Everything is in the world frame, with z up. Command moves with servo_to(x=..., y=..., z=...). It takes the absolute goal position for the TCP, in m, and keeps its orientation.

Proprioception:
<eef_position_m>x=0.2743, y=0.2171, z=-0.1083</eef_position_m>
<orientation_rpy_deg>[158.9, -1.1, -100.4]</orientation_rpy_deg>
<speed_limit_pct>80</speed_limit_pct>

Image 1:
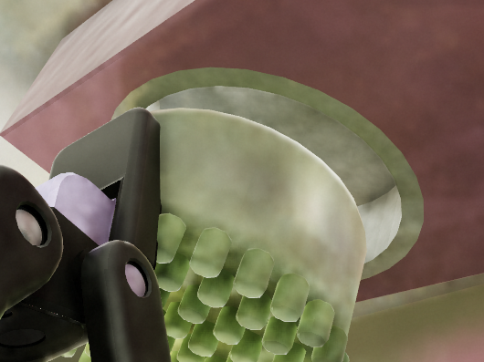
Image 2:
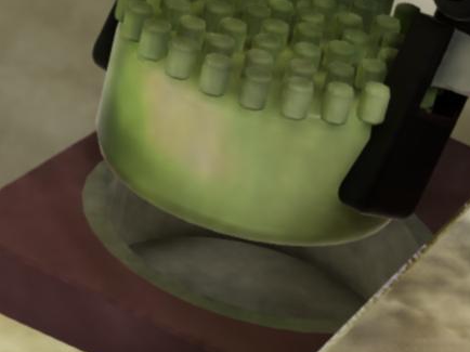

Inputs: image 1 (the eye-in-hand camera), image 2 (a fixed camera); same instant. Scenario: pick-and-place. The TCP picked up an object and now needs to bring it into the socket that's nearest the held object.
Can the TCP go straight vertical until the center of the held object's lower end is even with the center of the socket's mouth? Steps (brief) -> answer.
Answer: Now at x=0.2743, y=0.2171, z=-0.1083
Move by x=0.0000, y=0.0000, z=-0.0091
x: 0.2743 + 0.0000 = 0.2743
y: 0.2171 + 0.0000 = 0.2171
z: -0.1083 - 0.0091 = -0.1174
Answer: servo_to(x=0.2743, y=0.2171, z=-0.1174)
